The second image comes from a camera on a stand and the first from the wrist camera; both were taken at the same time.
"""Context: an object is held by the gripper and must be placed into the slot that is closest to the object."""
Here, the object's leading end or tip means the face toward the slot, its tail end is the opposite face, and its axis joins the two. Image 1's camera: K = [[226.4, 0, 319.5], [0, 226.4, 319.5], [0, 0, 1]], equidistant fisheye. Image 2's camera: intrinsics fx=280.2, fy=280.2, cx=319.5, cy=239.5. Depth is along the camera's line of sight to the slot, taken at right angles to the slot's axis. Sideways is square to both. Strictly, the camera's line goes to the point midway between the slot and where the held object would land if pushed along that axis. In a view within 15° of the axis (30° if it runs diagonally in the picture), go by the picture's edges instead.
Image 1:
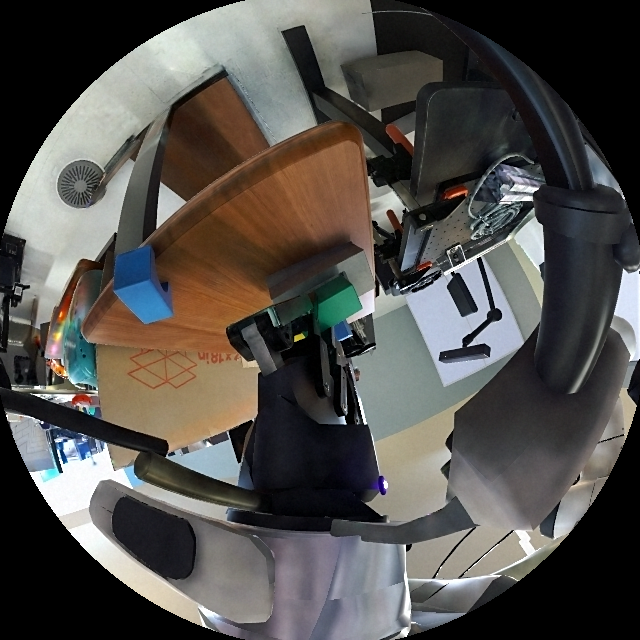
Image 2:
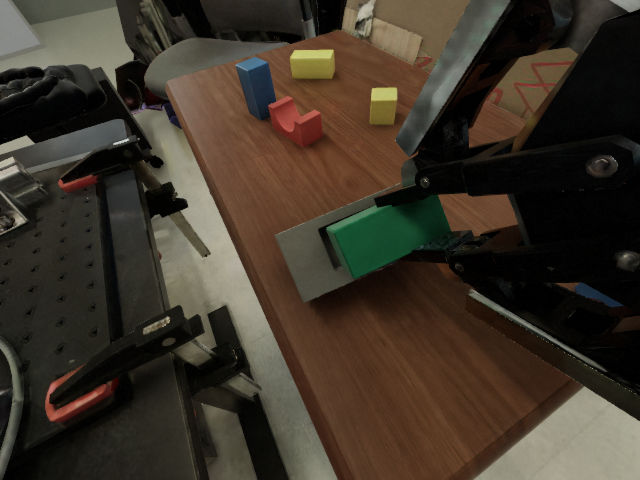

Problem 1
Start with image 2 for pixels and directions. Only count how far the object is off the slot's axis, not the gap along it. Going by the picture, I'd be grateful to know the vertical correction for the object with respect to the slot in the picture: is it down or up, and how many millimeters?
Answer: Down, 2.1 mm

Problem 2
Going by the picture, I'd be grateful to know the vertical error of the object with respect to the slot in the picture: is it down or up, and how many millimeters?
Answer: Up, 2.1 mm

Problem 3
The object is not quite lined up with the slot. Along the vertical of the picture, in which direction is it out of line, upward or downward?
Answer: Upward

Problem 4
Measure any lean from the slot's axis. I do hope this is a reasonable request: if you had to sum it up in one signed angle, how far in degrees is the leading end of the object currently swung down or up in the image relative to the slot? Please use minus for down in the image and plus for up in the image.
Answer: +4°

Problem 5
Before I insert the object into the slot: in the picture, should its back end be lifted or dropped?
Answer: Lifted

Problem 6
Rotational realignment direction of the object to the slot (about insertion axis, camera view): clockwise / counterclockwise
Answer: clockwise

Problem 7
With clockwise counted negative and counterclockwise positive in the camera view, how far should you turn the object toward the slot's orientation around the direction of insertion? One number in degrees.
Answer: -2°

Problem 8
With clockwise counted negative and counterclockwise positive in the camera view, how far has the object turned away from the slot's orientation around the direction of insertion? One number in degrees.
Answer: +2°

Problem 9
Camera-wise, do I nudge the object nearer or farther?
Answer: nearer

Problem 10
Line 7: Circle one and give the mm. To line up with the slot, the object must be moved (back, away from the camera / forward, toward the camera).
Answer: Forward, toward the camera, 3.3 mm

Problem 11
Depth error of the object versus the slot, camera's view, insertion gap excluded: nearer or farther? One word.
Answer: farther
